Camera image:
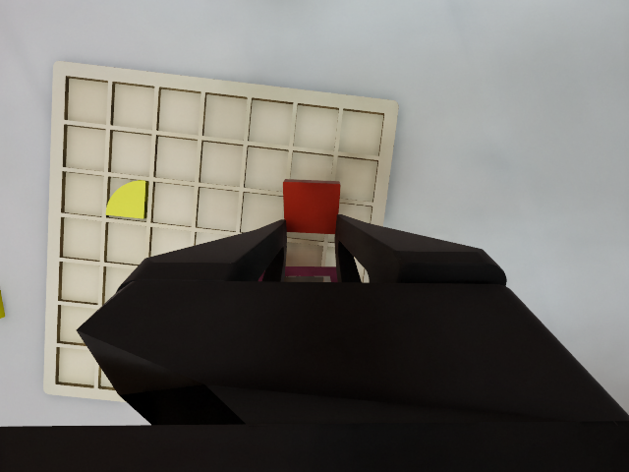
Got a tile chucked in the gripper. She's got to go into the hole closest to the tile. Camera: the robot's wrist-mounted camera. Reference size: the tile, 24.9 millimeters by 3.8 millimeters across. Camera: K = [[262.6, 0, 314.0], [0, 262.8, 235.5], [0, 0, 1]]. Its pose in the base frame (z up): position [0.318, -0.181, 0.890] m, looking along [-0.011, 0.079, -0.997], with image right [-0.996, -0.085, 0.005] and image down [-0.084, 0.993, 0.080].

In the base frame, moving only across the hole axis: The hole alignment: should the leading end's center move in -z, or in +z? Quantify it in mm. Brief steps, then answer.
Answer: Move right ≈ -4.5 mm, along [-1.00, -0.01, -0.02]
Move away from the camera ≈ -11.2 mm, along [0.02, -0.45, -0.89]
z: -4.5 × -0.02 + -11.2 × -0.89 = 10.1 mm
Answer: +z, 10.1 mm

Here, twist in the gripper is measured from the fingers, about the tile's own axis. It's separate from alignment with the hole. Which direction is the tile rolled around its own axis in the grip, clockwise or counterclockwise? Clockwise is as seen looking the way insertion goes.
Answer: clockwise

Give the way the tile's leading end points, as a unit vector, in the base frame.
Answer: [-0.06, 0.90, -0.44]

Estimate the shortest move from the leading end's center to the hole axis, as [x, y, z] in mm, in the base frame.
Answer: [4.2, 5.0, 10.1]

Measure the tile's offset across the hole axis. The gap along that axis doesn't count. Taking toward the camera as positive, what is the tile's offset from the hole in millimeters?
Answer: -11.2 mm

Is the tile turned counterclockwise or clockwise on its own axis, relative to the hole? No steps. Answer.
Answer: clockwise

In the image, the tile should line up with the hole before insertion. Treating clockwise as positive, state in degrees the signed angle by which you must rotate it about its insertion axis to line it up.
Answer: -9°

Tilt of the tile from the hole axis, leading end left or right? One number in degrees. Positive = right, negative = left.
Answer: 3

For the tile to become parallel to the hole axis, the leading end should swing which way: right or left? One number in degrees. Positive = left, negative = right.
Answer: 3

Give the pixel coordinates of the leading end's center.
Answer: [311, 231]

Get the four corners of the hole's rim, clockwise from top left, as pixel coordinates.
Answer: [271, 276], [323, 276], [324, 282], [271, 283]

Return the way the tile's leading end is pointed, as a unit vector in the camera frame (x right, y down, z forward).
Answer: [-0.02, 0.86, 0.51]

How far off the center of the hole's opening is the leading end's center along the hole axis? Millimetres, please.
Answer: 21.2 mm

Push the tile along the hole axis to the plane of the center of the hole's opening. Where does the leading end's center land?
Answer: [308, 266]

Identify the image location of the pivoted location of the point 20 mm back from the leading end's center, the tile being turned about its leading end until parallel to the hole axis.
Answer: [314, 192]

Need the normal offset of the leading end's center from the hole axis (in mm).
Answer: 12.1 mm
